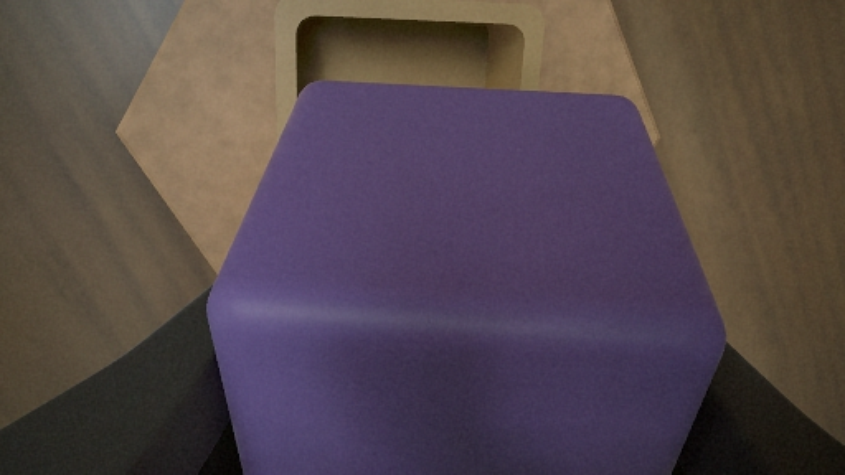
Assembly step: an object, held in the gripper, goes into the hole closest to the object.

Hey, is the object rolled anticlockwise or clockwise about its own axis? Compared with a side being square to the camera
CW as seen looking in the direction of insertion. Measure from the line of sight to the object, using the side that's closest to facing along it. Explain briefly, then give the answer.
Across its leading end, its midline runs from (315, 208) to (604, 224)
Square to the camera, that would run from (315, 211) to (605, 220)
So it's rolled about 2° clockwise
Final answer: clockwise
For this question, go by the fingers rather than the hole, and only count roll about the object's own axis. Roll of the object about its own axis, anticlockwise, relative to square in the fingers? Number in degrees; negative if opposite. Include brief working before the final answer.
Across its leading end, its midline runs from (315, 208) to (604, 224)
Square in the fingers, that would run from (315, 204) to (603, 228)
So it's rolled about 2° anticlockwise
Final answer: 2
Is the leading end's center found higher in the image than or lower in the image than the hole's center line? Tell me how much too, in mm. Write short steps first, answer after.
Leading end at (459, 216), hole at (409, 136)
Gap along the axis ≈ 42.4 mm
Pushed straight in, it lands at (407, 150)
Its miss has a component of 14.8 px toward the bottom of the picture
Scale that way ≈ 5.01 px/mm
Offset = 14.8 / 5.01 = 3.0 mm
Final answer: 3.0 mm lower
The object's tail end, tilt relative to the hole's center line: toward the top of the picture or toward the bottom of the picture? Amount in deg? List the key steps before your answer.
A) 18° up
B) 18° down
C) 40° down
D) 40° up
Leading end at (459, 216)
30 mm back along its center line: (453, 381)
If it were straight, that would be at (530, 307)
The difference has a component of 79.5 px toward the bottom of the picture
At about 8.58 px/mm, that's 79.5 / 8.58 = 9.3 mm
Its tail end leans asin(9.3 / 30) = 18° that way, so its leading end points toward the top of the picture
Final answer: B
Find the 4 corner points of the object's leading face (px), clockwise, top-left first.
(304, 73), (636, 90), (580, 327), (324, 311)
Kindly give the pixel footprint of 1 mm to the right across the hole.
5.0
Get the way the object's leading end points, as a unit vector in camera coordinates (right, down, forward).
[0.06, -0.61, 0.79]
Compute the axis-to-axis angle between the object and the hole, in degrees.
23
